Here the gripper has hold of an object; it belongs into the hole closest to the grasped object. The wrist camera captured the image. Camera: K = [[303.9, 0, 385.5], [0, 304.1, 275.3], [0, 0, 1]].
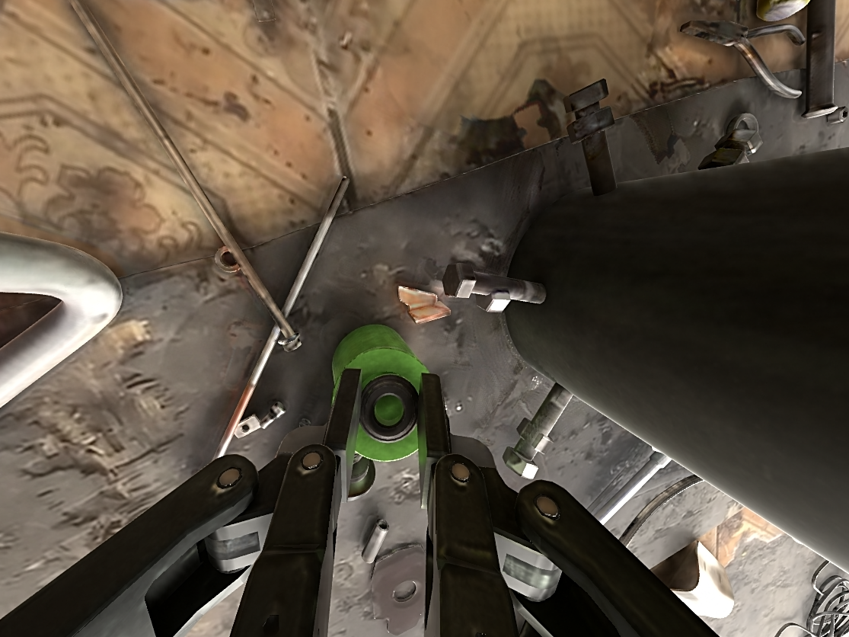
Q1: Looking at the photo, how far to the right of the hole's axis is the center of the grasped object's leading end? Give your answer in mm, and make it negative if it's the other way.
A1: 1.7

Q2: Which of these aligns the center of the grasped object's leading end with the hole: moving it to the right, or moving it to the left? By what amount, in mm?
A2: Left, 1.7 mm

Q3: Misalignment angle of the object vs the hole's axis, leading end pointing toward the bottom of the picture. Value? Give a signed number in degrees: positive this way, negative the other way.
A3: 3
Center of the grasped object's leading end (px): [389, 405]
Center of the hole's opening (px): [385, 403]
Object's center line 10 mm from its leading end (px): [388, 410]

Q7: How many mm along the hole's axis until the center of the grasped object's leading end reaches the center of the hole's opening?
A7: Hard to tell from nearly end-on: about 0 to 12 mm. A look from the side would settle it.
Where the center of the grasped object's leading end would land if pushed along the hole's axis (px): [389, 403]
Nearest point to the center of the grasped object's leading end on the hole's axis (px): [384, 405]
